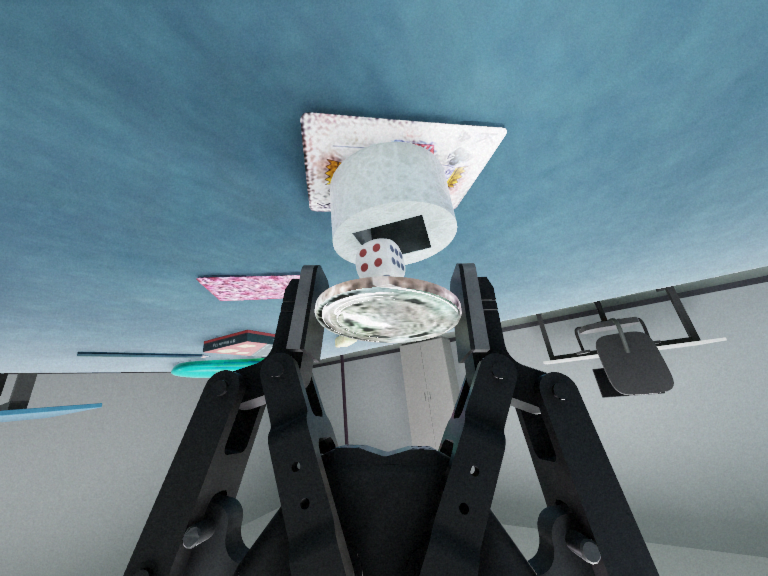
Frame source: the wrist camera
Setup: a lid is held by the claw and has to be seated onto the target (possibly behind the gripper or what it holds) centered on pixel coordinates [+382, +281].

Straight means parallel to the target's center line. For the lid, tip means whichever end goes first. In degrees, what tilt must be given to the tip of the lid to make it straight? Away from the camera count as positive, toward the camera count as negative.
-9°
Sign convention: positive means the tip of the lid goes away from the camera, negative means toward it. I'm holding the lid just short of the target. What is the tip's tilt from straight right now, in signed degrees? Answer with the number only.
9
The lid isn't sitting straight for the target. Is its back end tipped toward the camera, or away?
Toward
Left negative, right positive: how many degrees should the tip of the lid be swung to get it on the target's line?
-7°
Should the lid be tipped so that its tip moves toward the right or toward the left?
Its tip should move toward the left.
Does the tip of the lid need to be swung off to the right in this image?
No.
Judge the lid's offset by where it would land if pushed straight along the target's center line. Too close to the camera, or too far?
Too close.
